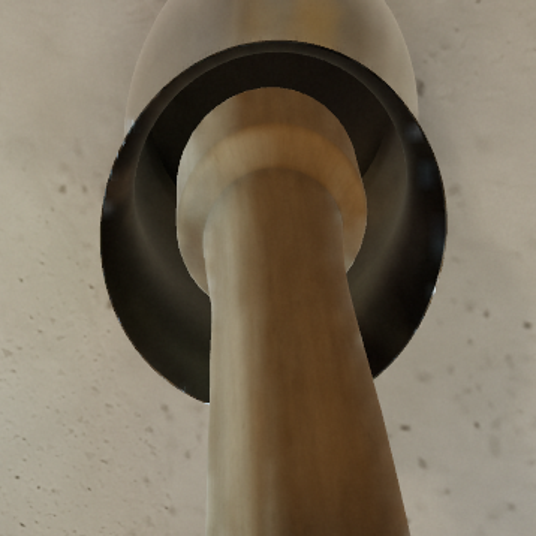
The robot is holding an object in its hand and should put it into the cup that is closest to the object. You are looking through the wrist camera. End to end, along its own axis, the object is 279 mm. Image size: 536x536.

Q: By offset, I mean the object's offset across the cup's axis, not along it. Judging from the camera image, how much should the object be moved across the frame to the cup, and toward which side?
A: 2.5 mm toward the right
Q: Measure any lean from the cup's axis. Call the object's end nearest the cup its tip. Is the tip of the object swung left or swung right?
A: It's swung left.
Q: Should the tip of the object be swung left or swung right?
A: It should be swung right.
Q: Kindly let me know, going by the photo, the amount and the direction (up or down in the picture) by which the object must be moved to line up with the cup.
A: Down, 15.0 mm
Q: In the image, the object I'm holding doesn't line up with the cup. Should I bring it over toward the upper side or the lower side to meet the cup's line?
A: lower
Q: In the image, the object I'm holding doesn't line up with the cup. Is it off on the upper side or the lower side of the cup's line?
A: upper
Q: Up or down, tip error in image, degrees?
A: Up 11.7°
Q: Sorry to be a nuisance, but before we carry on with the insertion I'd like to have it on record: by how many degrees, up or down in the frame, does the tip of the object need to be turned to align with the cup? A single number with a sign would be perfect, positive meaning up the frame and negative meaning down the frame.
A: -11.7°
